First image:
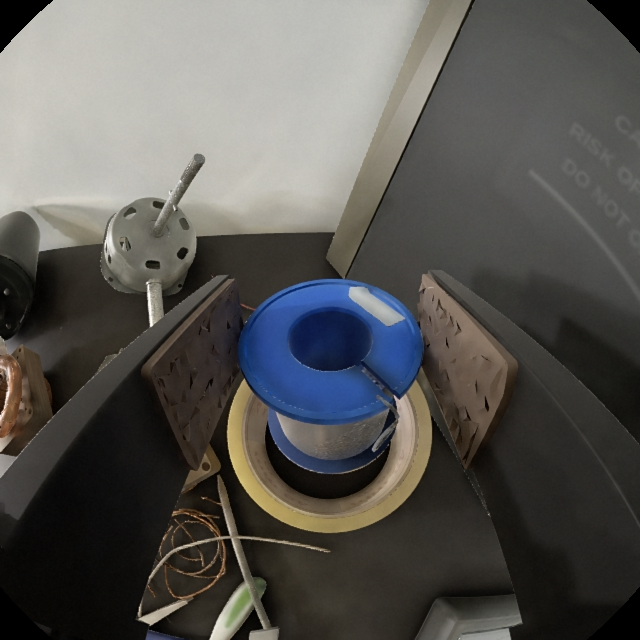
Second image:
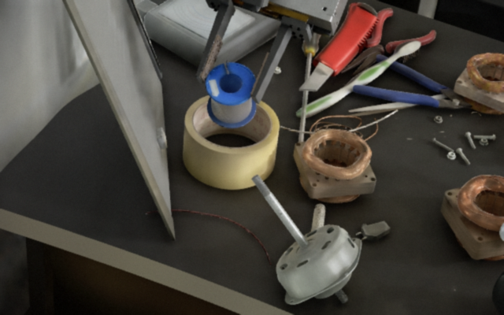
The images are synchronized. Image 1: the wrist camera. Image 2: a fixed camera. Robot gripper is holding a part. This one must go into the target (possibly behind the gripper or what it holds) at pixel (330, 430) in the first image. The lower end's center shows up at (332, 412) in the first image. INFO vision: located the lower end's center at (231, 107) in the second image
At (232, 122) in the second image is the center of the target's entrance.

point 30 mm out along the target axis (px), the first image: (332, 423)
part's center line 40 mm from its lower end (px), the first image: (330, 345)
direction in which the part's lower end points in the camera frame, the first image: [0.05, 0.71, 0.70]
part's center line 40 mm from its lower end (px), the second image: (230, 85)
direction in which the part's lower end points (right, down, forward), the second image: [0.00, 0.50, 0.86]
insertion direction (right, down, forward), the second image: [-0.09, 0.75, 0.66]
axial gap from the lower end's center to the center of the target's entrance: 23 mm
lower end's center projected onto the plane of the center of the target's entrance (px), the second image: (229, 124)
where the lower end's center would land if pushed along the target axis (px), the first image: (331, 419)

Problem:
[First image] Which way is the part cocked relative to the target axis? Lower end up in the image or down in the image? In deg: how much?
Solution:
down, 18.9°

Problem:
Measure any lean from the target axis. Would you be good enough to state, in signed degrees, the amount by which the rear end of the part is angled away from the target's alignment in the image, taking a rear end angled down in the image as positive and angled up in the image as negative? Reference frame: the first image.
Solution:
-18.9°

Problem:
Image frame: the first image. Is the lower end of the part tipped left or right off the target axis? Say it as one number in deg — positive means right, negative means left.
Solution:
2.1

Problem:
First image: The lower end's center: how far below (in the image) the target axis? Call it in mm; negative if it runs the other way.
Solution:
-5

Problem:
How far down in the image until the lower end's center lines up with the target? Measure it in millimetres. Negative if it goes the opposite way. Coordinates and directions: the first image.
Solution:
5
